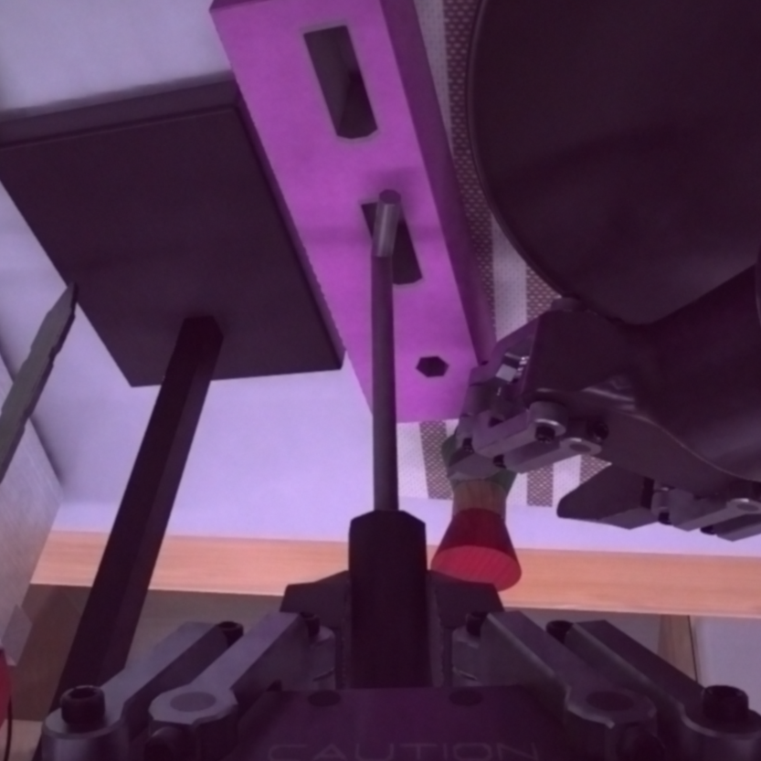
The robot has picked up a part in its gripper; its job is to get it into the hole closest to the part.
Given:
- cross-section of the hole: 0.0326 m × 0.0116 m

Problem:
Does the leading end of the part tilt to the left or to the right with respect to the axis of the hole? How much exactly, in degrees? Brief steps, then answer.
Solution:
Leading end at (384, 223)
50 mm back along its center line: (388, 365)
If it were straight, that would be at (362, 350)
The difference has a component of 27.4 px to the right
At about 3.93 px/mm, that's 27.4 / 3.93 = 7.0 mm
Its rear end leans asin(7.0 / 50) = 8° that way, so its leading end points to the left
Answer: 8° left
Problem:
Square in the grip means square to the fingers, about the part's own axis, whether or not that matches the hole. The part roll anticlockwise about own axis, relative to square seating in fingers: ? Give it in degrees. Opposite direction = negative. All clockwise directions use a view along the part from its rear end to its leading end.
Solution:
-6
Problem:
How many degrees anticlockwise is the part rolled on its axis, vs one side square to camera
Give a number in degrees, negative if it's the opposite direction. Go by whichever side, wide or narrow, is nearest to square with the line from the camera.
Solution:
-7
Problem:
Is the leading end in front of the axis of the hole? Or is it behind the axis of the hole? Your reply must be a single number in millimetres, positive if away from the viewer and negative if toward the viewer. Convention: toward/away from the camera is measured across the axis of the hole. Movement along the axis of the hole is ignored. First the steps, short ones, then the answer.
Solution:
Leading end at (384, 223), hole at (393, 244)
Gap along the axis ≈ 5.9 mm
Pushed straight in, it lands at (387, 210)
Its miss has a component of 33.0 px toward the viewer
Scale that way ≈ 2.63 px/mm
Offset = 33.0 / 2.63 = 12.5 mm
Answer: -12.5
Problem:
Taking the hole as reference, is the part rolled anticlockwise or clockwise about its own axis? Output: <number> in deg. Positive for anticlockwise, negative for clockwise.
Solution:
-21
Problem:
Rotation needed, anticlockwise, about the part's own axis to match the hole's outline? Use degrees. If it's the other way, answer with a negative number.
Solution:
+21
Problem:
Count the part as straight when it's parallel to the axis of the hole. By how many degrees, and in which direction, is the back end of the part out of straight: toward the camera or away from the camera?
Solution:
6°, away from the camera
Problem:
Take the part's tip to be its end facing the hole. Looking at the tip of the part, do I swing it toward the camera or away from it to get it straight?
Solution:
Away
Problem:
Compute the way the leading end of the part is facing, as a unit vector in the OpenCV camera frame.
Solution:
[0.01, -0.82, 0.57]
